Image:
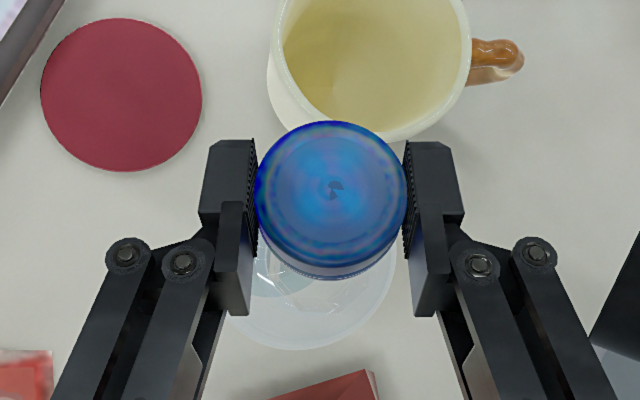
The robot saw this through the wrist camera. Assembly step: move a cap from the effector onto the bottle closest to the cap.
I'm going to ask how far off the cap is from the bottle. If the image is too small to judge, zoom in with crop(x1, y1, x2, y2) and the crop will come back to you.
crop(170, 50, 490, 370)
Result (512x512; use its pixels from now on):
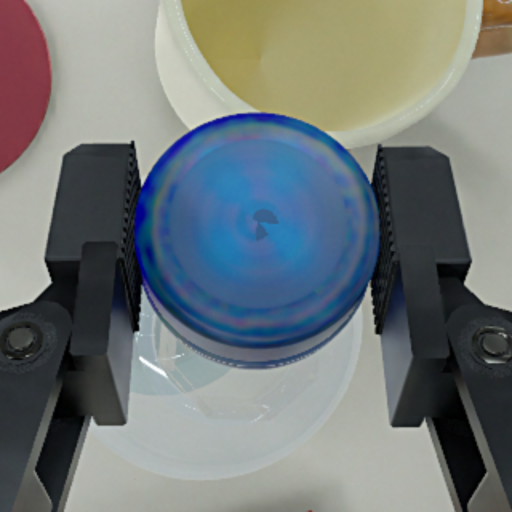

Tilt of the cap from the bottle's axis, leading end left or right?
Right

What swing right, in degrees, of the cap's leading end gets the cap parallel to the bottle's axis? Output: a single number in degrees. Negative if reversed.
-9

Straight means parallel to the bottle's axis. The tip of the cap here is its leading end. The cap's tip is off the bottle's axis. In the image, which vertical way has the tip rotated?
Down

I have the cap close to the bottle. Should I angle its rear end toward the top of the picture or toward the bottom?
Bottom

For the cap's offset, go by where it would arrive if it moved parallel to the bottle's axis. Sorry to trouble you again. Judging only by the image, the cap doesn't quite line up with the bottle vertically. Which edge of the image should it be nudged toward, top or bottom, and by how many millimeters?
Bottom, 13.3 mm

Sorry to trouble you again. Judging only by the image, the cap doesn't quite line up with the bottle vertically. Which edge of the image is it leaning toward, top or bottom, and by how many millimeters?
Top, 13.3 mm
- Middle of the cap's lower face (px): (254, 259)
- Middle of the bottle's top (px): (245, 342)
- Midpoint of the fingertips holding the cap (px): (256, 174)
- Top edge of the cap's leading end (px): (253, 155)
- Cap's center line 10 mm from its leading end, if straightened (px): (268, 260)
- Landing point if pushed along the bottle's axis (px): (236, 258)
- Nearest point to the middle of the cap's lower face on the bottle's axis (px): (264, 353)
